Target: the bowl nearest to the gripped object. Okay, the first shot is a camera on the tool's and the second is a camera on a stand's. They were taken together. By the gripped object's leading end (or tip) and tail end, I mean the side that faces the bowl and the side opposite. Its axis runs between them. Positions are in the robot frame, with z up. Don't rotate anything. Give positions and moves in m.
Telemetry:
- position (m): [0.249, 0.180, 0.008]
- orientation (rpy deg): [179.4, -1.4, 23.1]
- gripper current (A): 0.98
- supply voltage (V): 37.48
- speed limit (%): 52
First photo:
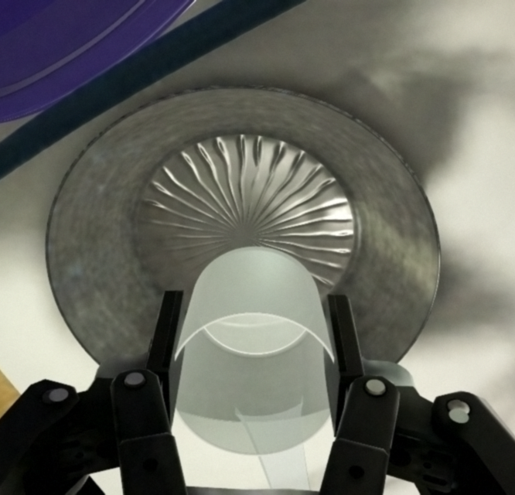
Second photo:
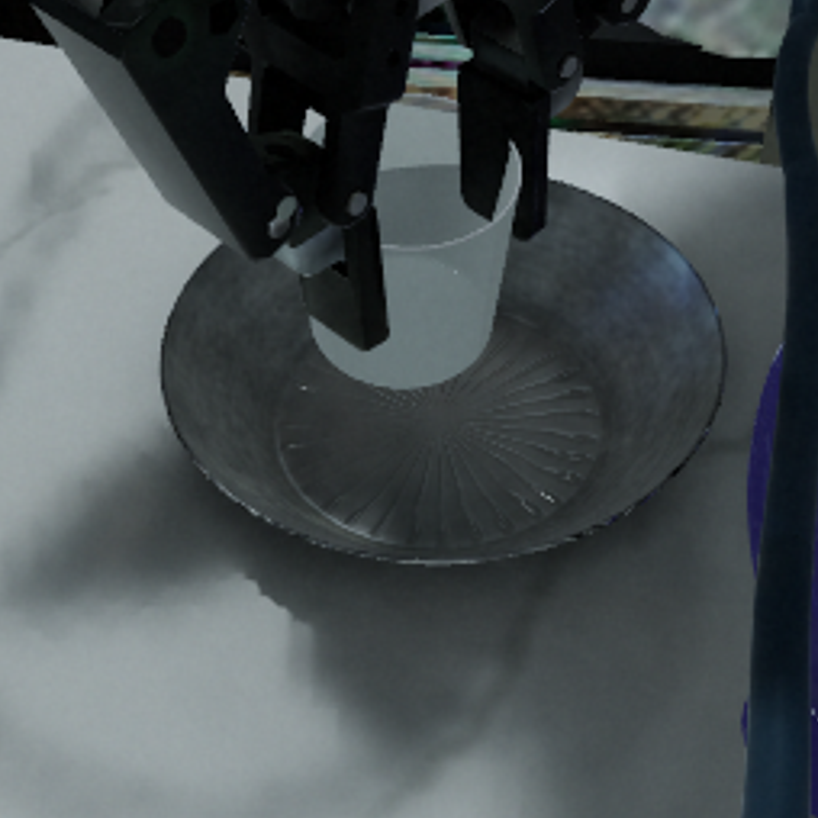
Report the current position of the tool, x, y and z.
[0.249, 0.180, 0.008]

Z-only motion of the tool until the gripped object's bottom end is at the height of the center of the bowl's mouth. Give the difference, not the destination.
[0.000, 0.000, -0.005]
